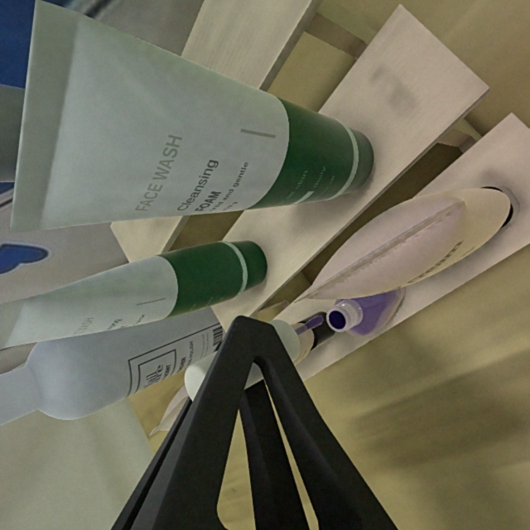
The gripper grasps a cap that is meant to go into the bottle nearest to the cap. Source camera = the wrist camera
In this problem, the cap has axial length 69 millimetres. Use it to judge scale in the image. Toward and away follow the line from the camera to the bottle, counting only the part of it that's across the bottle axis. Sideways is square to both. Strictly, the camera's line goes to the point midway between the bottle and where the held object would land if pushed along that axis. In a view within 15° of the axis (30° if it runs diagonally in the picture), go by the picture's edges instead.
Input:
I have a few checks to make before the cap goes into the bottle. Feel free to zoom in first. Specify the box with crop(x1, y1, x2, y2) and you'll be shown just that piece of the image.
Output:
crop(280, 260, 380, 360)
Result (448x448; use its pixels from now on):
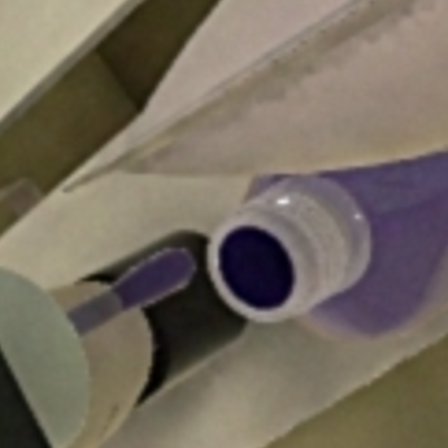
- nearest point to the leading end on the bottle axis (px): (184, 310)
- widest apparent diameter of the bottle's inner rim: 88 px
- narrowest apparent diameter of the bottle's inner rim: 69 px
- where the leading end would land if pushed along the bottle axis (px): (253, 223)
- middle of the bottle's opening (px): (255, 268)
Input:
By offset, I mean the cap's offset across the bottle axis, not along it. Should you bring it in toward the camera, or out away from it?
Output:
Out away from it
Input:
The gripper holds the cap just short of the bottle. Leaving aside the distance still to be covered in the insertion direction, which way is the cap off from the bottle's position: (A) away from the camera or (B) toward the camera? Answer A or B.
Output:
B
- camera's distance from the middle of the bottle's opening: 17.3 cm
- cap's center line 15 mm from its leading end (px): (94, 312)
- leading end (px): (182, 262)
